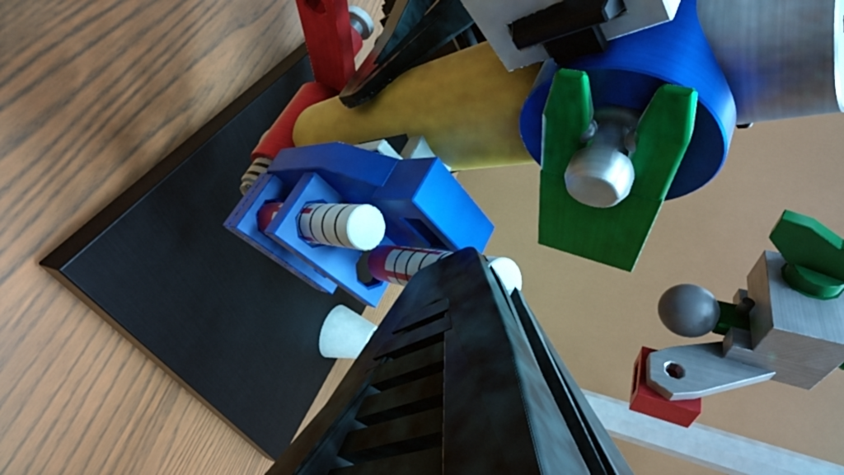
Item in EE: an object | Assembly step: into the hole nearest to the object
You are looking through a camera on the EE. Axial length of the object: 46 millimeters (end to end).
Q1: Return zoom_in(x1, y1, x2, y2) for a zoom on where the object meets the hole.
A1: zoom_in(310, 190, 470, 350)
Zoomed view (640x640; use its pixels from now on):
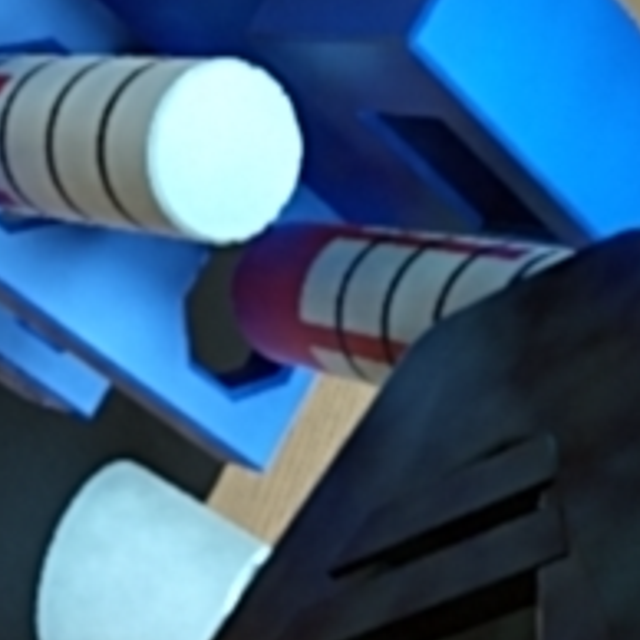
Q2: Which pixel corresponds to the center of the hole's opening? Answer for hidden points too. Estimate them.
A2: (250, 313)
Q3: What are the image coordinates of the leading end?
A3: (276, 287)
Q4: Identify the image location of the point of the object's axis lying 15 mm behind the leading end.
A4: (396, 310)
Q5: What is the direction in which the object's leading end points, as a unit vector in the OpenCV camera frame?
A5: [-0.53, -0.04, 0.84]
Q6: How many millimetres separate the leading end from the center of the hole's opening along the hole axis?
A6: 1.9 mm
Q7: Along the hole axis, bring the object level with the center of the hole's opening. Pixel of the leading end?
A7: (258, 284)
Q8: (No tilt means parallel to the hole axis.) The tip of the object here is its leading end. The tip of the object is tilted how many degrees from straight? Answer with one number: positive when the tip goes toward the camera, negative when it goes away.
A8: -11°
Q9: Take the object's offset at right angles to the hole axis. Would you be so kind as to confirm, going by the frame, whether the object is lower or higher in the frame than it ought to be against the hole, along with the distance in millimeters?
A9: Higher, 1.9 mm
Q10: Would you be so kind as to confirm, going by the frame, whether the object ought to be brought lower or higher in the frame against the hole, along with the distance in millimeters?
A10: Lower, 1.9 mm
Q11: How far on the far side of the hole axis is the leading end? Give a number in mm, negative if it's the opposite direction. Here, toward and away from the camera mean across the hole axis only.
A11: 0.2
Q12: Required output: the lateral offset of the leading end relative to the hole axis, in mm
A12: 1.9 mm
